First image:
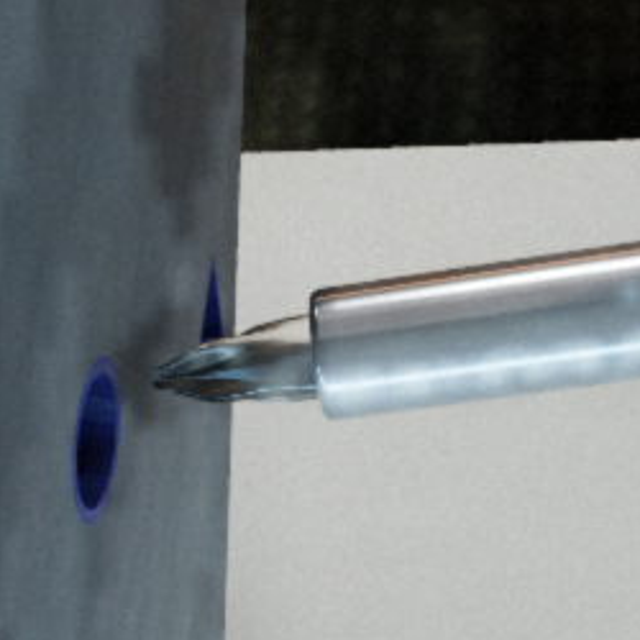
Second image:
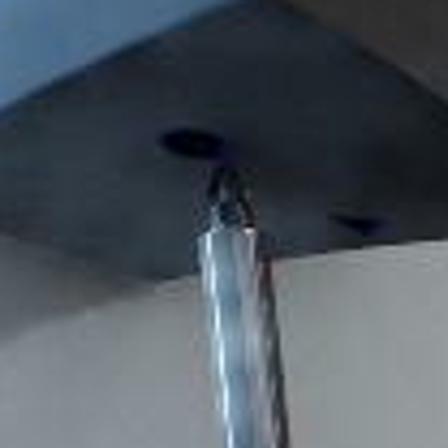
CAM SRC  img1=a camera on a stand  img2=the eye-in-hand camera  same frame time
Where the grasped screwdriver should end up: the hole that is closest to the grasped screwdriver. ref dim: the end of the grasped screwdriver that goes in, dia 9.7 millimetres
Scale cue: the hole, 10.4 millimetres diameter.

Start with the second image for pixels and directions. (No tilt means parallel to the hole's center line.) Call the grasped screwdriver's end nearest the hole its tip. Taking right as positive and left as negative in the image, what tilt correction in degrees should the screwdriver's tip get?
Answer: 14°
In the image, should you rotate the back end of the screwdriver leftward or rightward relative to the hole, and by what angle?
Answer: Leftward, 14°
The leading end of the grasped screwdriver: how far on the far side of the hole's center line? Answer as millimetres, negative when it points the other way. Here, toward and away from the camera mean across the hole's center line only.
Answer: -2.6
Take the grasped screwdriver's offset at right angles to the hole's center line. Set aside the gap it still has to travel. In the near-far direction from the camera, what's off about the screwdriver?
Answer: It's too near the camera.
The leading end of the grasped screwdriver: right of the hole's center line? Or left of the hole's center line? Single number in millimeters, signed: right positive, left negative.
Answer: +4.2
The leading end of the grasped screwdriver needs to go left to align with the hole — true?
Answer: yes
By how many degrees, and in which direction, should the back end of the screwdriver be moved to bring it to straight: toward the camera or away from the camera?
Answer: 3°, away from the camera
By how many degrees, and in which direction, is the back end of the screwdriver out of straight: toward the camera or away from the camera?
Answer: 3°, toward the camera
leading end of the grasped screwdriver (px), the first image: [154, 379]
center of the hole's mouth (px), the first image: [97, 441]
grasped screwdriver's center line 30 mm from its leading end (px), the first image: [567, 321]
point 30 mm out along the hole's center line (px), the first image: [501, 480]
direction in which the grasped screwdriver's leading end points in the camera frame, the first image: [-0.97, 0.10, 0.22]
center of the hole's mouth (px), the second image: [197, 145]
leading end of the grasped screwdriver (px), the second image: [224, 164]
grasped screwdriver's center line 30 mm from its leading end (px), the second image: [245, 346]
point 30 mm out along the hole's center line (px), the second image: [167, 321]
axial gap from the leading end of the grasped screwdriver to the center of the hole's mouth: 3.8 mm
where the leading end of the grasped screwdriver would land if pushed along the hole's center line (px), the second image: [227, 143]
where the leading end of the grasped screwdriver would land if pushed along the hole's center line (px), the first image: [104, 375]
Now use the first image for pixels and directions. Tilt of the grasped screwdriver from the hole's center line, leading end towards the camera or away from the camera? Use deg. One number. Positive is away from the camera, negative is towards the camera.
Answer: -5
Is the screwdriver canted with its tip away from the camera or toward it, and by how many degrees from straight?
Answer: Tip toward the camera, 5°
